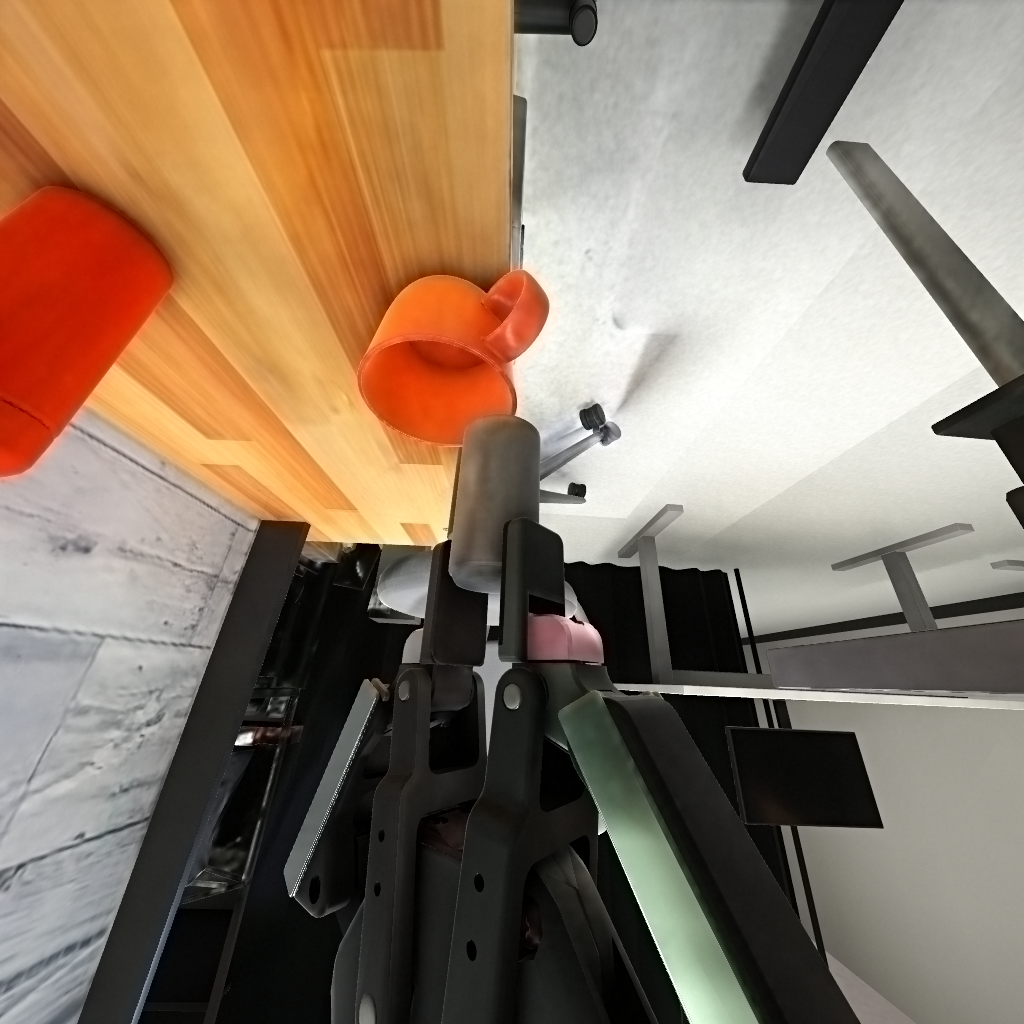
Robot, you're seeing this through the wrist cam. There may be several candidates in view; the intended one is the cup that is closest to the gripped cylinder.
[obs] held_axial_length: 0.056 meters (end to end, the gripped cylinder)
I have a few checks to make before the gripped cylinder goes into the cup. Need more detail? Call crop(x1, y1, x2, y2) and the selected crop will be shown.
crop(260, 210, 670, 620)
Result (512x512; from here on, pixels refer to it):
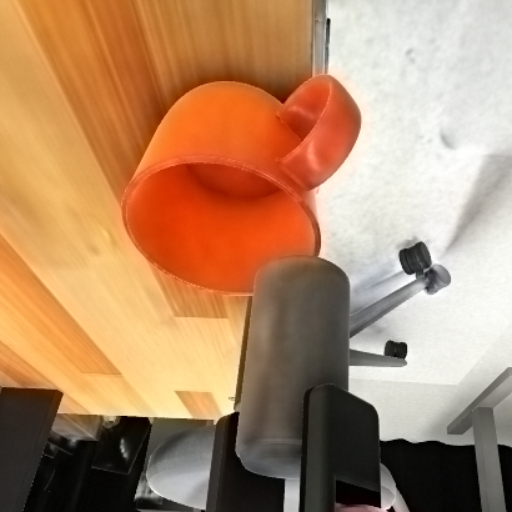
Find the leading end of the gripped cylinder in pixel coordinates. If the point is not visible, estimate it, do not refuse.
(302, 284)
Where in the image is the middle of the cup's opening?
(224, 240)
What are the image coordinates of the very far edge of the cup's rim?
(224, 292)
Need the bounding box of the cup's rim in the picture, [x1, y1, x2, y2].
[127, 164, 314, 293]
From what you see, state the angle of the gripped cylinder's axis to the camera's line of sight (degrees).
53.8°
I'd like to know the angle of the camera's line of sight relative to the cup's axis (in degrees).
49.9°
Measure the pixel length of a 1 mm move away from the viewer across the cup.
2.3
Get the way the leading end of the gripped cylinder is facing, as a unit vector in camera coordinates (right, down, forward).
[0.04, -0.91, 0.42]
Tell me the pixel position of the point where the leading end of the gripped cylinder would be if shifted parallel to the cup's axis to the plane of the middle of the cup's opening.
(304, 251)
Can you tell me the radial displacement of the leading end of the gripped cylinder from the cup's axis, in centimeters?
2.4 cm
